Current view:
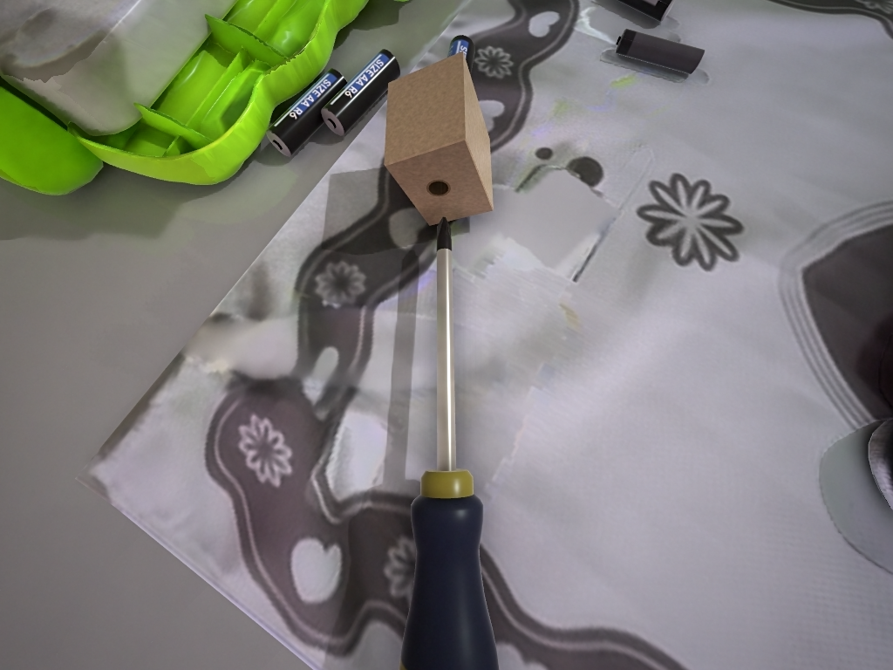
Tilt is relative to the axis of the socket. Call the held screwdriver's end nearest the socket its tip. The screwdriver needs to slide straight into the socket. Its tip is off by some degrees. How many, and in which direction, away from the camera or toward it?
3 degrees, away from the camera.

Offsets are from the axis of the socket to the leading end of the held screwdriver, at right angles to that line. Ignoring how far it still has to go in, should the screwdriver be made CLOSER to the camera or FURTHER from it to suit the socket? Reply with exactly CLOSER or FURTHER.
CLOSER

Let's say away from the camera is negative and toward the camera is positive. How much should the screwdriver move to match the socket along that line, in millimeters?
+8.9 mm

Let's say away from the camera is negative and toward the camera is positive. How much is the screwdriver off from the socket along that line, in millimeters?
-8.9 mm

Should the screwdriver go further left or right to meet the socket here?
left

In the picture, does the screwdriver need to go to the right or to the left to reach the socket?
It needs to go to the left.
